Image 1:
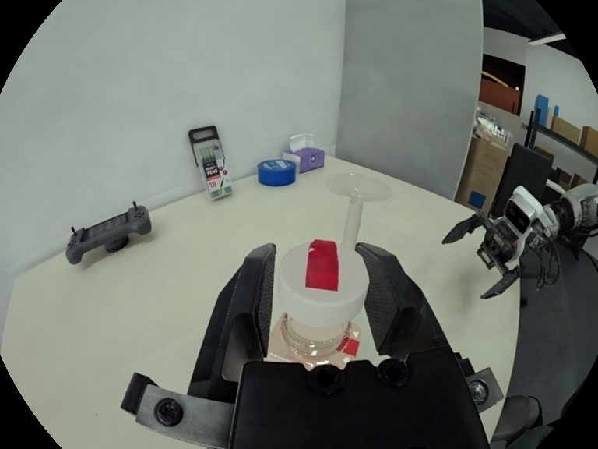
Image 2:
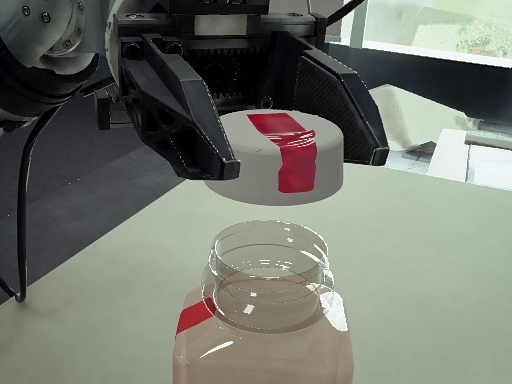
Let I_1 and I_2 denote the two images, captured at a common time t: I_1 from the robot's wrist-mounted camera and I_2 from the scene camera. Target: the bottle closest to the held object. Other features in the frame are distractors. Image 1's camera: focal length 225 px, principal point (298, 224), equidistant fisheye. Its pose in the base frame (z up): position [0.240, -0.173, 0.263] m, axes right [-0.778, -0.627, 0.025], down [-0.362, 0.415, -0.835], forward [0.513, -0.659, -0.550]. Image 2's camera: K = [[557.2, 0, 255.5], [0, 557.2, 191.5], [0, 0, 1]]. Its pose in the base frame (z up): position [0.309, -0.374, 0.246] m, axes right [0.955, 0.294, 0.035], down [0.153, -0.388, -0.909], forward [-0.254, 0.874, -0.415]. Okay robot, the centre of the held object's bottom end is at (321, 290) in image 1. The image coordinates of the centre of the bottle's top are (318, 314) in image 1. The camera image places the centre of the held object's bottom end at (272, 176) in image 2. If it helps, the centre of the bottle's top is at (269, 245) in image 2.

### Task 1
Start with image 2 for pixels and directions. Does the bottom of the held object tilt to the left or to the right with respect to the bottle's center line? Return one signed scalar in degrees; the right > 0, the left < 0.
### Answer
0
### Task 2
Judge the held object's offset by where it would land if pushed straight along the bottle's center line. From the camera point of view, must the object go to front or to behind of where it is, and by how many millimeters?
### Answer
To front, 2 mm
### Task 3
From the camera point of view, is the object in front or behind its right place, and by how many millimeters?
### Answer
Behind, 2 mm
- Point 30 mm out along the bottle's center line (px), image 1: (324, 275)
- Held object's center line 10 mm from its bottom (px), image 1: (324, 275)
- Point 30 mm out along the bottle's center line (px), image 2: (274, 152)
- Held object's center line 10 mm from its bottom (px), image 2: (274, 143)
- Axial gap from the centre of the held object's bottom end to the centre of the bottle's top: 22 mm
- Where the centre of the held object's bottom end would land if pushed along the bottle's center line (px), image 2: (268, 243)
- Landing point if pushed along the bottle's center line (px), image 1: (317, 316)
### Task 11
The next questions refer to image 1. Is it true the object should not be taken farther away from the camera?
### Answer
No
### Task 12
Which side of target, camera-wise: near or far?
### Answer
Near.
